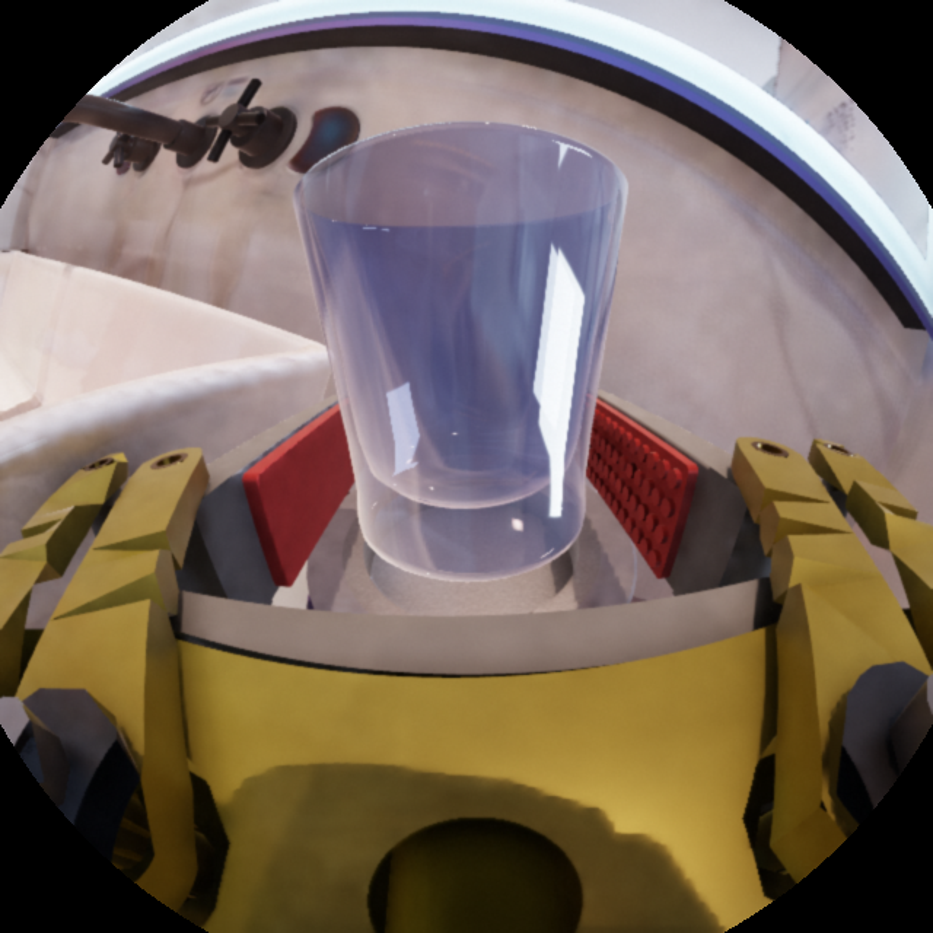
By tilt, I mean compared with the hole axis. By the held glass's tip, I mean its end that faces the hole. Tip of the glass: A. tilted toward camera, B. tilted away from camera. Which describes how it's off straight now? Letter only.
A
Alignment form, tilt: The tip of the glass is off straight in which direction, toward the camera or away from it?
The tip is off straight by 7° toward the camera.
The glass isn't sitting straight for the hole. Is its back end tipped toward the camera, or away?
Away
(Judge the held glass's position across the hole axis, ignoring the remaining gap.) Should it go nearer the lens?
Yes
